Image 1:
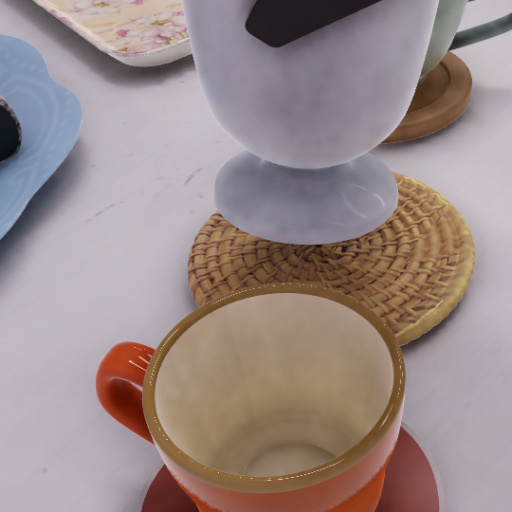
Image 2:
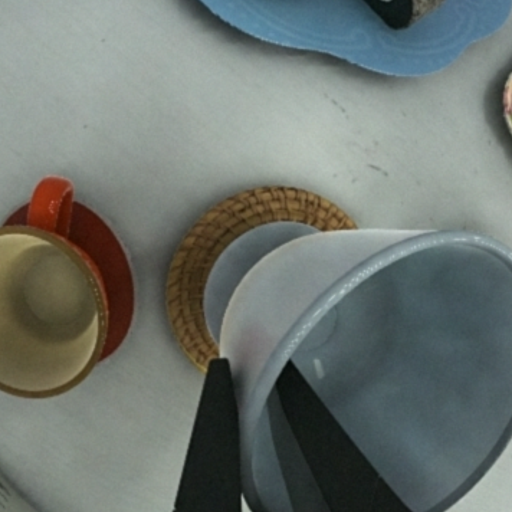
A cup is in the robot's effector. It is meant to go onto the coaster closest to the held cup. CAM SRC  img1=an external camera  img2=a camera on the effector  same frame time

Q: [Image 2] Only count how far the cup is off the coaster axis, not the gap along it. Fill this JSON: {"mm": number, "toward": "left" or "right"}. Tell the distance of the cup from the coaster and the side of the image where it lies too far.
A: {"mm": 7.1, "toward": "left"}
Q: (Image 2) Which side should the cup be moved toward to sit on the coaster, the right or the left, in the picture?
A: right
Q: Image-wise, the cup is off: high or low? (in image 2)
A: High
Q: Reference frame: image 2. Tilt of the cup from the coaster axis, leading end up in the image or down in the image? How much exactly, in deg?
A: up, 6 deg
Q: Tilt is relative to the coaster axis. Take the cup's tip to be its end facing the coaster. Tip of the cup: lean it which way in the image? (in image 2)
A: Right
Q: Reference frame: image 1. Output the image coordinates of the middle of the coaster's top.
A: (330, 245)
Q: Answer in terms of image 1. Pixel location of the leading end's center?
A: (306, 191)
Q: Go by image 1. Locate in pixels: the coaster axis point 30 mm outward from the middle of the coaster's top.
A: (324, 181)
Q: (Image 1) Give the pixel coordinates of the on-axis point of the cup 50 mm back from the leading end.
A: (308, 59)
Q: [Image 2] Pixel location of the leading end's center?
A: (282, 299)
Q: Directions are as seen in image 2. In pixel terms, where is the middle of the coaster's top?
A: (279, 297)
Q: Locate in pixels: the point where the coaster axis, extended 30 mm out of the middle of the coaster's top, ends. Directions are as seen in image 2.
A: (297, 311)
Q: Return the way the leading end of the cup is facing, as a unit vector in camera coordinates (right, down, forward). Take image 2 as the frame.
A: [-0.31, -0.08, 0.95]
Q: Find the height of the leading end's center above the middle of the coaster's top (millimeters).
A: 31.4 mm
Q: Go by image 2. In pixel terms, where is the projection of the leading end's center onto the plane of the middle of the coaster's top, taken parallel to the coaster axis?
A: (265, 286)
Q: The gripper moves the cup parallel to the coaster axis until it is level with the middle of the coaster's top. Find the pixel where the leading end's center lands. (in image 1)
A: (313, 257)
